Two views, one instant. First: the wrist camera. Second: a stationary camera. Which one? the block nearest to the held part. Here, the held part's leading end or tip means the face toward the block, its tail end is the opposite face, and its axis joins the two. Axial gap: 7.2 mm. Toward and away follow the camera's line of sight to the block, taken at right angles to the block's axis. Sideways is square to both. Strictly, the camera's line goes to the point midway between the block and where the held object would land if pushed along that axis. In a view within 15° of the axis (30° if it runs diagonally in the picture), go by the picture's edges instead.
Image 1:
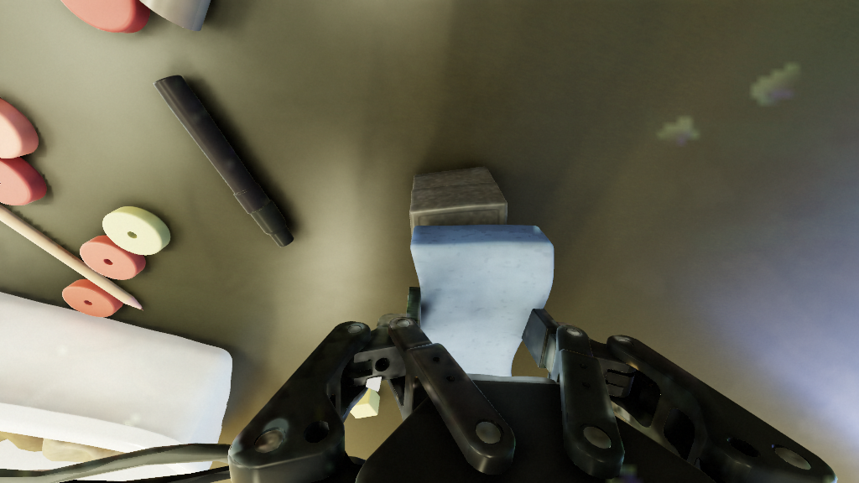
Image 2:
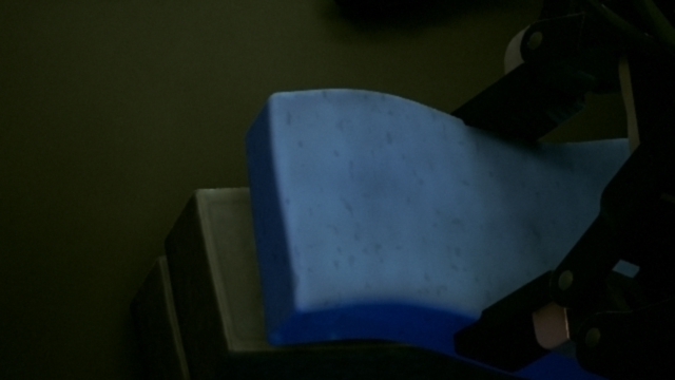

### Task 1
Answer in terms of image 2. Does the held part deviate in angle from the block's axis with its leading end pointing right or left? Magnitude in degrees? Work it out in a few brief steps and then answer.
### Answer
Leading end at (445, 259)
20 mm back along its center line: (477, 222)
If it were straight, that would be at (473, 222)
The difference has a component of 2.8 px right
At about 3.88 px/mm, that's 2.8 / 3.88 = 0.7 mm
Its tail end leans asin(0.7 / 20) = 2° that way, so its leading end points left
Final answer: 2 deg left
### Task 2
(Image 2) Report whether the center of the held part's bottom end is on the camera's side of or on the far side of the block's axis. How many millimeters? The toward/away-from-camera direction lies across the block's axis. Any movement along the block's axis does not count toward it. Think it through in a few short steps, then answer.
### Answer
Image 2: leading end at (445, 259), block at (431, 264)
Image 1: leading end at (467, 304), block at (461, 296)
Let g be the gap along the axis, d the offset away from image 2's camera, and s the offset to the right in image 2
s ≈ 2.1 mm
In image 2 it looks 3.2 mm out along the axis: 0.6 g + 0.8 d = 3.2
In image 1 it looks 5.0 mm out along the axis: 0.71 g - 0.54 d - 0.45 s = 5.0
Solving: g = 7.3 mm, d = -1.5 mm
Final answer: 1.5 mm to the camera's side
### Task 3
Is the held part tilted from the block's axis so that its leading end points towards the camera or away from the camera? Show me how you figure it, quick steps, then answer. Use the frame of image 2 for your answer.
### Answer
Leading end at (445, 259)
20 mm back along its center line: (477, 222)
If it were straight, that would be at (473, 222)
The difference has a component of 2.4 px away from the camera
At about 3.04 px/mm, that's 2.4 / 3.04 = 0.8 mm
Its tail end leans asin(0.8 / 20) = 2° that way, so its leading end points towards the camera
Final answer: towards
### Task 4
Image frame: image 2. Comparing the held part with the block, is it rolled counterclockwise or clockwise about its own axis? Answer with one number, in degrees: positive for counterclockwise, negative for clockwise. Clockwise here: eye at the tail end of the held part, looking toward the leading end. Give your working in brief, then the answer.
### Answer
Across its leading end, its midline runs from (248, 229) to (629, 287)
Matched to the block, that would run from (252, 259) to (623, 259)
So it's rolled about 9° clockwise
Final answer: -9
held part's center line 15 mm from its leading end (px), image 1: (470, 323)
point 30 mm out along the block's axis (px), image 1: (467, 336)
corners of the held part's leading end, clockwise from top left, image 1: (415, 218), (548, 225), (504, 365), (408, 362)
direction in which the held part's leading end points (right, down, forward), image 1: [-0.01, -0.51, 0.86]
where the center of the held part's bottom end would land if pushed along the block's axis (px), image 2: (435, 272)
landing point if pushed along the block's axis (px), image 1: (465, 295)
